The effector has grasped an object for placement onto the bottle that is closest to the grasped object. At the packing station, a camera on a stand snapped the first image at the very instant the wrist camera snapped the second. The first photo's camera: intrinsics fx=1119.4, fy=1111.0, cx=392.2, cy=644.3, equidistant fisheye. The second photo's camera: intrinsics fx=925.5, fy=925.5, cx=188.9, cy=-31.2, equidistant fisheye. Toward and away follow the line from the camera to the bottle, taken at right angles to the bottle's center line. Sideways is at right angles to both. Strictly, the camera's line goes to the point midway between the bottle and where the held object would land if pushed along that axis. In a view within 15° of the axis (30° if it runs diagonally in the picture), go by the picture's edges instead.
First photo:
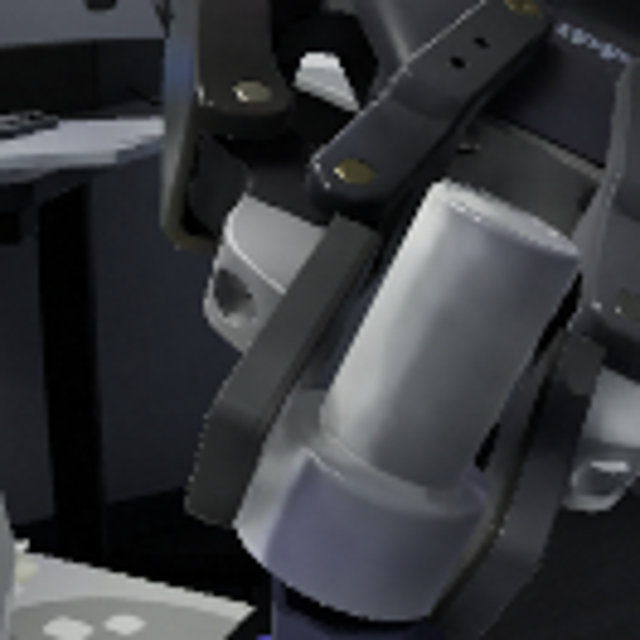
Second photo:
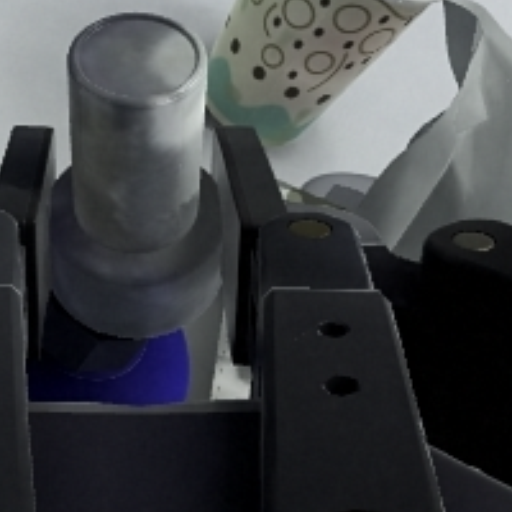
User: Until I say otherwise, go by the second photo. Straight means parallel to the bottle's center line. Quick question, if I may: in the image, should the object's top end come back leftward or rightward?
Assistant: It should come back 20° rightward.

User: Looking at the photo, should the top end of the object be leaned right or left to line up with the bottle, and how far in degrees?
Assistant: Right, 20°

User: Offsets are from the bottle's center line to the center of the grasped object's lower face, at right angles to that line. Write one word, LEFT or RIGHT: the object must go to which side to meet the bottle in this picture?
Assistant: LEFT

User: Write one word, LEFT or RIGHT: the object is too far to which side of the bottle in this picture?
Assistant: RIGHT

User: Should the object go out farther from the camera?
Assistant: No

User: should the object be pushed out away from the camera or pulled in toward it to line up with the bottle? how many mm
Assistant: pulled in toward the camera, 2 mm

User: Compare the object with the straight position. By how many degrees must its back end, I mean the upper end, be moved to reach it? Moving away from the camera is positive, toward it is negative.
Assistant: +11°

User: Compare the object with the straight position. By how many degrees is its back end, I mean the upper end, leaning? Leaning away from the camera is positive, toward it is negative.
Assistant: -11°

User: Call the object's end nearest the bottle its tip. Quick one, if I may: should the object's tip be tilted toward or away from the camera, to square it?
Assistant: Toward
